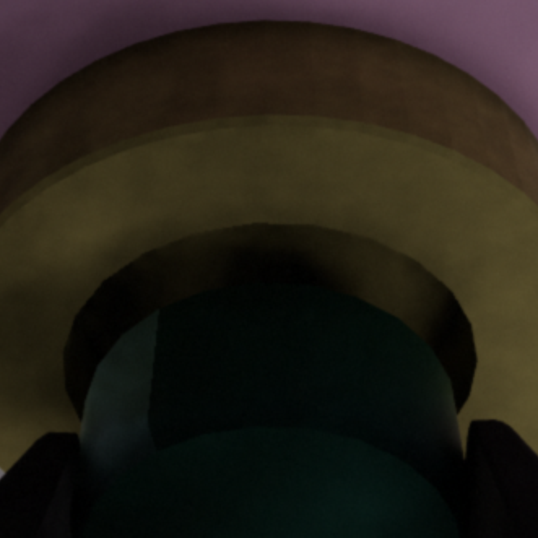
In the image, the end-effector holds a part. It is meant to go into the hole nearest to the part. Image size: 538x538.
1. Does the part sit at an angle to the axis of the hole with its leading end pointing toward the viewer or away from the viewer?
Away
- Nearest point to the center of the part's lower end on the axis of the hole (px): [271, 395]
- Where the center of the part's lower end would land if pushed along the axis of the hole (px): [270, 403]
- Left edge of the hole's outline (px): [63, 380]
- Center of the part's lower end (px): [270, 425]
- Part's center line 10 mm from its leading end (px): [270, 513]

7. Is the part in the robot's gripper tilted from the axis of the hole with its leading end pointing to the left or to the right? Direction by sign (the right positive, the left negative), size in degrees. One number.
1

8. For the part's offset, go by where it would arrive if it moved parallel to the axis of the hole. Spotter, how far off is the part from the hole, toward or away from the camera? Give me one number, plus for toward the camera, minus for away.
-4.1 mm

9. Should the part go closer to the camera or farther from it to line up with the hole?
Closer
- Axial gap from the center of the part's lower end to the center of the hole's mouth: 2.5 mm
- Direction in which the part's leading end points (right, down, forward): [-0.01, -0.52, 0.85]
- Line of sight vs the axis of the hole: 50 degrees
